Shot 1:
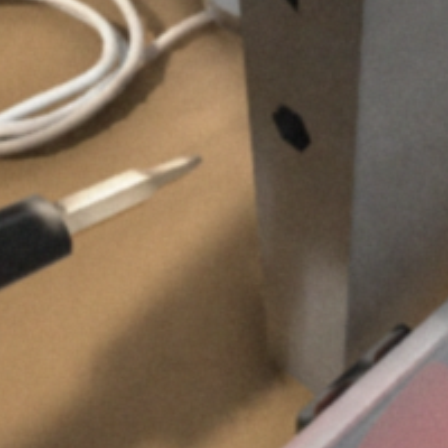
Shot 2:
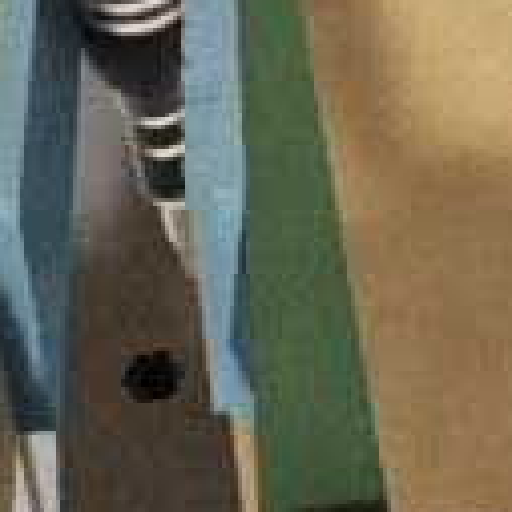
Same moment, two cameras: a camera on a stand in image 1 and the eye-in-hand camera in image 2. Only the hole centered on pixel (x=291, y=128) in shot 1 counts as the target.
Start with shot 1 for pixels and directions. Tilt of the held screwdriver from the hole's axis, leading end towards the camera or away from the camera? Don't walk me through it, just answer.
away
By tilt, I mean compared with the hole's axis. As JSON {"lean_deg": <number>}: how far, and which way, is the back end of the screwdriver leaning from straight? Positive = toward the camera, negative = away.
{"lean_deg": 9}
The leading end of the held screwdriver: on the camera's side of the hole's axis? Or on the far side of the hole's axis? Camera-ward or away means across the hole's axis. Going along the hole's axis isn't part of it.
far side
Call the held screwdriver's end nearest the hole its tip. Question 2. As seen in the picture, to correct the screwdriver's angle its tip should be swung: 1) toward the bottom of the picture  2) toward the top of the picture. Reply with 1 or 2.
2
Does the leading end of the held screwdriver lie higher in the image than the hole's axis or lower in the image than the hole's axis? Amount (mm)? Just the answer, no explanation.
higher, 2.8 mm
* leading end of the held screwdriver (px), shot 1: [199, 158]
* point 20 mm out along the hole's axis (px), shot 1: [149, 222]
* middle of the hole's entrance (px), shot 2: [152, 376]
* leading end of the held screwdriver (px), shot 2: [198, 280]
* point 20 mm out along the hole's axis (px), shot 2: [122, 239]
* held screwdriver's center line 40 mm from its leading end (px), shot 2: [147, 40]
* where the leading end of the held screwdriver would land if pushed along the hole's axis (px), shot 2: [210, 337]
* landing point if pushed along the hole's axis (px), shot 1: [255, 123]
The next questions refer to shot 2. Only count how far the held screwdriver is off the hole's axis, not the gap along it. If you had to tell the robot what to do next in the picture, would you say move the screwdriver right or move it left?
I'd say move it left.
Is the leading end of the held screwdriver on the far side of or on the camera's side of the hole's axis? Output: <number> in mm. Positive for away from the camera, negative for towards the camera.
3.1
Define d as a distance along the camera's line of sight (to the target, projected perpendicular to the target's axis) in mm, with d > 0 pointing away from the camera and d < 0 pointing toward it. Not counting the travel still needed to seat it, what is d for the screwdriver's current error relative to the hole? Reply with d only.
3.1
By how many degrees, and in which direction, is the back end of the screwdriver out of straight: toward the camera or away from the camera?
11°, toward the camera
